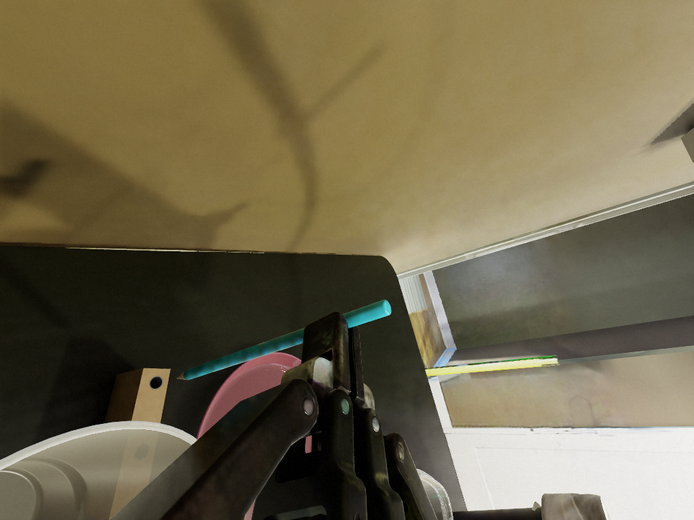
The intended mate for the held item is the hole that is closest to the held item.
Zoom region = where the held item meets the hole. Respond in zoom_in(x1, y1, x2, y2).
zoom_in(130, 340, 230, 440)
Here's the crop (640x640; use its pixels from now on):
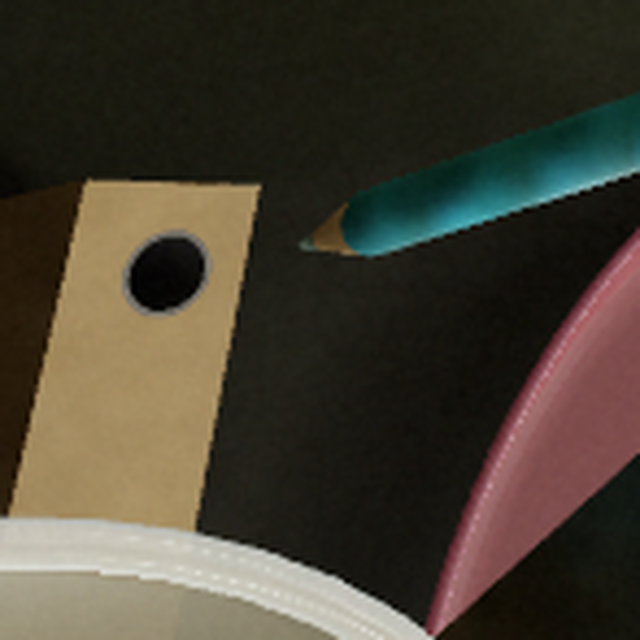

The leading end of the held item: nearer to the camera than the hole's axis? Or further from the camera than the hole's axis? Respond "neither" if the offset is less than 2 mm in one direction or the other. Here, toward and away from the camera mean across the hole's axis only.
further

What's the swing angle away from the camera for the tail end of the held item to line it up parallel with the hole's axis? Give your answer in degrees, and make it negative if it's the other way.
-1.3
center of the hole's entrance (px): (167, 273)
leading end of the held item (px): (302, 245)
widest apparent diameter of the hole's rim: 83 px
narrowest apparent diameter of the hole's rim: 67 px
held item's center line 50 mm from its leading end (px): (569, 155)
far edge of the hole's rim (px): (205, 266)
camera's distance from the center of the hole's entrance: 27.2 cm
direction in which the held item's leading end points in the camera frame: [-0.81, 0.37, 0.46]
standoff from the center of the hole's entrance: 19.9 mm
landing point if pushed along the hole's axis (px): (216, 261)
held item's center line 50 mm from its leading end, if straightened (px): (561, 197)
